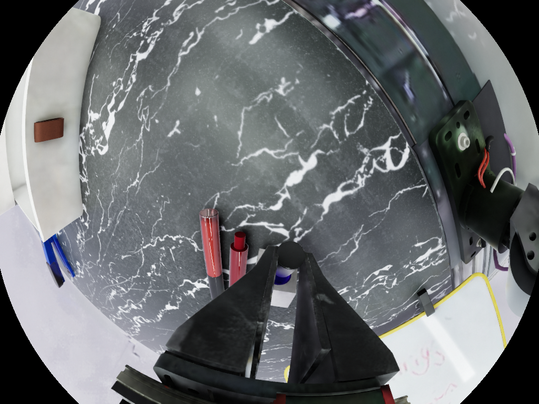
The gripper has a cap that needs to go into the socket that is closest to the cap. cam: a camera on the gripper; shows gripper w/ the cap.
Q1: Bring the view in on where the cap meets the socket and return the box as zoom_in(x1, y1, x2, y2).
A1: zoom_in(230, 200, 350, 320)
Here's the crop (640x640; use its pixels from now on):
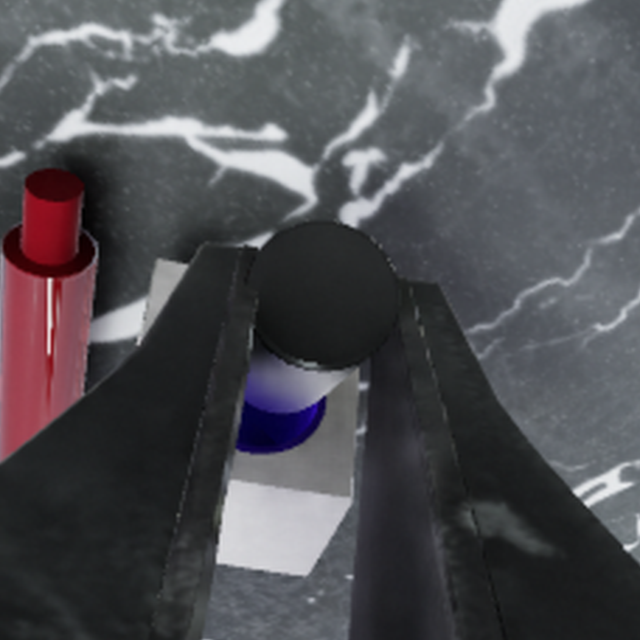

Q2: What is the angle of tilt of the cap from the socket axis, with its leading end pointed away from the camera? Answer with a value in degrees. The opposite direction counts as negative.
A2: 25

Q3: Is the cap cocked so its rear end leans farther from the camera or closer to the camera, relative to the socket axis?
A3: Closer
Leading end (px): (280, 357)
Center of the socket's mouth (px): (255, 391)
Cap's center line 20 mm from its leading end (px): (299, 329)
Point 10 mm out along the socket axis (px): (268, 353)
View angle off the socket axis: 33°
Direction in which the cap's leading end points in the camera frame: [-0.04, 0.48, 0.88]
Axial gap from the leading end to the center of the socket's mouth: 9.7 mm
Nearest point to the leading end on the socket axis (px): (268, 354)
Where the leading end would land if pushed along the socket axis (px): (267, 393)
